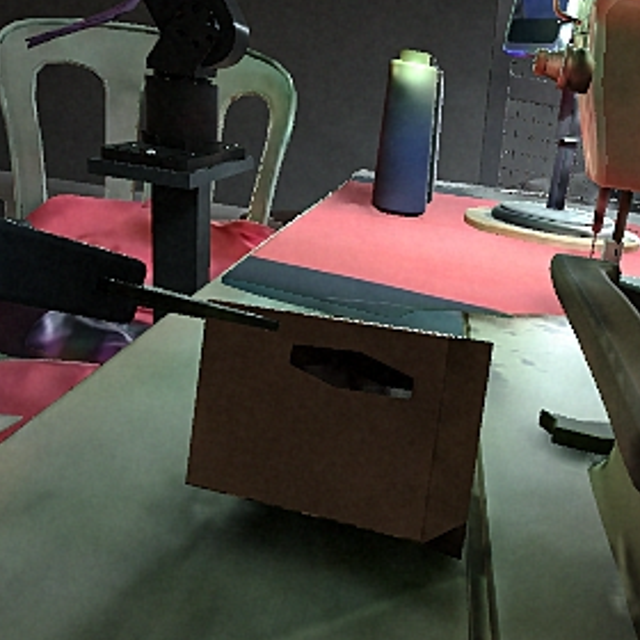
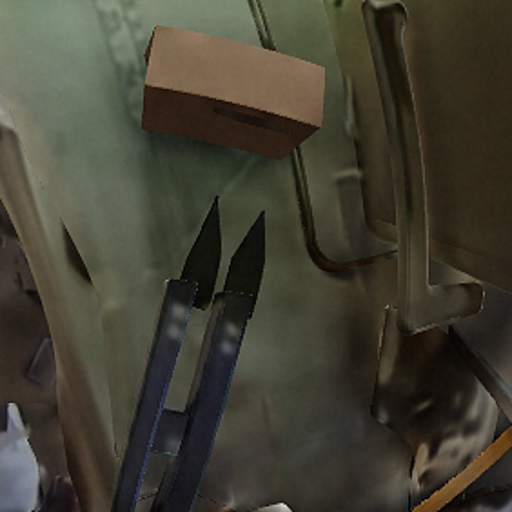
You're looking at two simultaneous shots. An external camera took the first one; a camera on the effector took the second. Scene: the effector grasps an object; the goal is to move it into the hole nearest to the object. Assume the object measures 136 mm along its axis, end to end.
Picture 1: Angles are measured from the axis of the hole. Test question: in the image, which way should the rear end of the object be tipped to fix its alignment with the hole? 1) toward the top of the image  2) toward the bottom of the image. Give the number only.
2
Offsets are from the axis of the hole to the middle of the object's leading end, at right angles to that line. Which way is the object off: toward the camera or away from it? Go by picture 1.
Away from the camera, 1.4 mm.
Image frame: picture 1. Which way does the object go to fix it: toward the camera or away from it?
Toward the camera, 1.4 mm.
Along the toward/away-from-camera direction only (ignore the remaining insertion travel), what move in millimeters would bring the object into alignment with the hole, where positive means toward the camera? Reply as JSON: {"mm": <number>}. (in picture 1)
{"mm": 1.4}
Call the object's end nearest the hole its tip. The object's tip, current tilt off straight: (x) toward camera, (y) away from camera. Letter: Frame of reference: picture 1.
x
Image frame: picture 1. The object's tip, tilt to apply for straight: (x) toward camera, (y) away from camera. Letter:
y
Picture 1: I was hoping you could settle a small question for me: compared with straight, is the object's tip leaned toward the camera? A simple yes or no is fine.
Yes
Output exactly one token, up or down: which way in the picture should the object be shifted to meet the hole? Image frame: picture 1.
down
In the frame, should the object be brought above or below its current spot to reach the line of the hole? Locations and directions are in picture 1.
Below
